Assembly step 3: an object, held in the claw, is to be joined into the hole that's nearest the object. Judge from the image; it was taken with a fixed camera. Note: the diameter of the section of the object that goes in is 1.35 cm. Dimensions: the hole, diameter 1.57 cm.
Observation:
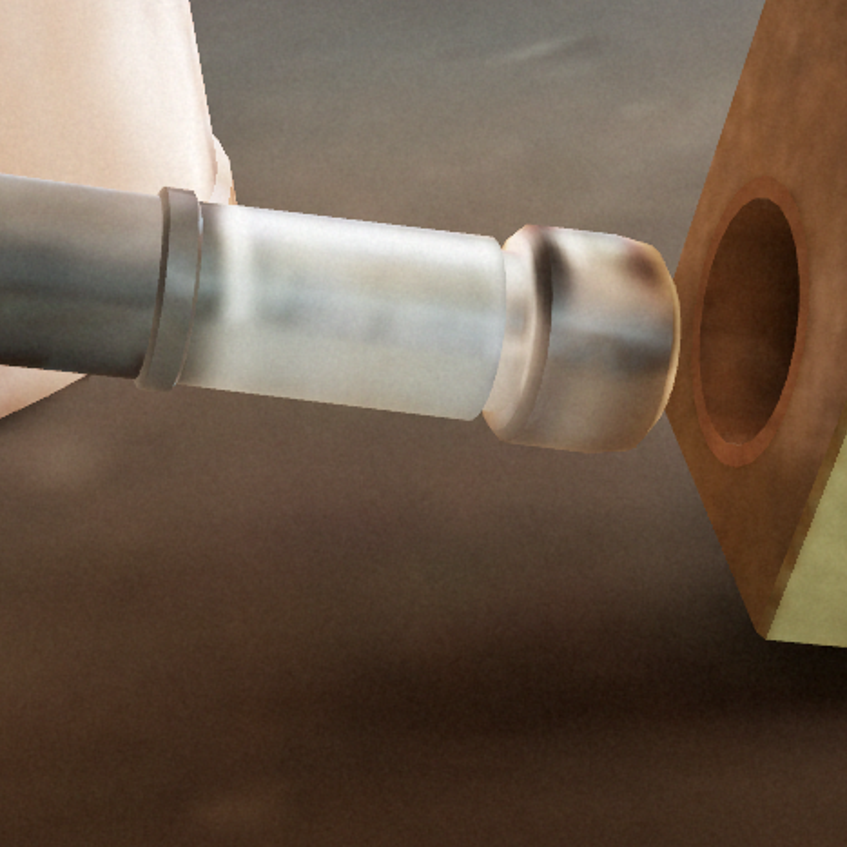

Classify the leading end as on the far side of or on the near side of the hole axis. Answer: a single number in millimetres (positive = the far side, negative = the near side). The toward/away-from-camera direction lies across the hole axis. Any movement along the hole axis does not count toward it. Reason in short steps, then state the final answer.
Leading end at [649, 349], hole at [746, 320]
Gap along the axis ≈ 6.8 mm
Pushed straight in, it lands at [752, 361]
Its miss has a component of 10.1 px to the near side
Scale that way ≈ 6.17 px/mm
Offset = 10.1 / 6.17 = 1.6 mm
Final answer: -1.6

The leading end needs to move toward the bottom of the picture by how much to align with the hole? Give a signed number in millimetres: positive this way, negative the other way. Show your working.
Leading end at [649, 349], hole at [746, 320]
Gap along the axis ≈ 6.8 mm
Pushed straight in, it lands at [752, 361]
Its miss has a component of 39.7 px toward the bottom of the picture
Scale that way ≈ 15.88 px/mm
Offset = 39.7 / 15.88 = 2.5 mm
Final answer: -2.5
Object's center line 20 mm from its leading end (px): [336, 310]
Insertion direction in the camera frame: [0.98, 0.13, 0.18]
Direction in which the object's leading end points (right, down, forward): [0.98, 0.13, 0.18]
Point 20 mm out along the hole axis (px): [442, 283]
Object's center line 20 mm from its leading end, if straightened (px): [336, 311]
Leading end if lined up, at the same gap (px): [645, 308]
